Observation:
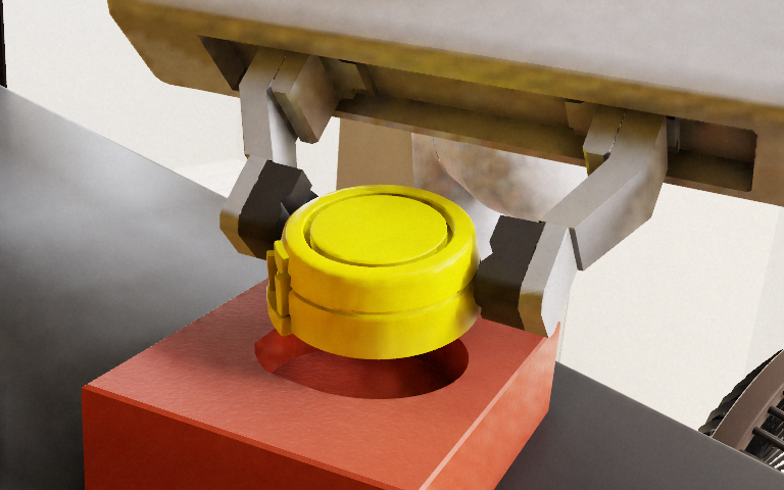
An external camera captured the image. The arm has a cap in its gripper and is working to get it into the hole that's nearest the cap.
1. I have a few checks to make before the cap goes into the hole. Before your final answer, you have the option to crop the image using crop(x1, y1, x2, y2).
crop(170, 90, 570, 490)
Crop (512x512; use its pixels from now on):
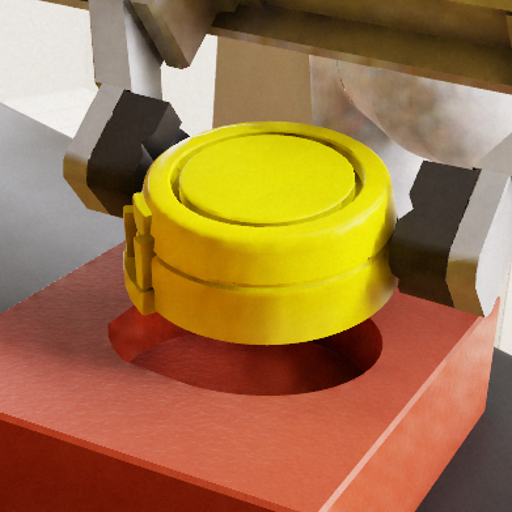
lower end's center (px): (262, 270)
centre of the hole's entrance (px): (246, 332)
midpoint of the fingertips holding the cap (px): (261, 251)
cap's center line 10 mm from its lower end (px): (261, 219)
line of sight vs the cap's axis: 56°
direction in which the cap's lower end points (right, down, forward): [0.01, 0.86, 0.51]
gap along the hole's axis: 12 mm
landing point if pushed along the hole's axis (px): (257, 333)
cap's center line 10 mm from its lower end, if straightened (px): (266, 214)
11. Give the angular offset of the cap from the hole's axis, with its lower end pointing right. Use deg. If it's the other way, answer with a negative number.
+5
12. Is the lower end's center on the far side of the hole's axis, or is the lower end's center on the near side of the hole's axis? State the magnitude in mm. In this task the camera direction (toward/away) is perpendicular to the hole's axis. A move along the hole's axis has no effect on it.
0 mm
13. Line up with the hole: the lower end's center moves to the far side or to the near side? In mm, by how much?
0 mm
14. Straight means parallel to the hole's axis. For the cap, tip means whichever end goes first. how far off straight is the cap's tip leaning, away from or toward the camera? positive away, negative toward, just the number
+10°
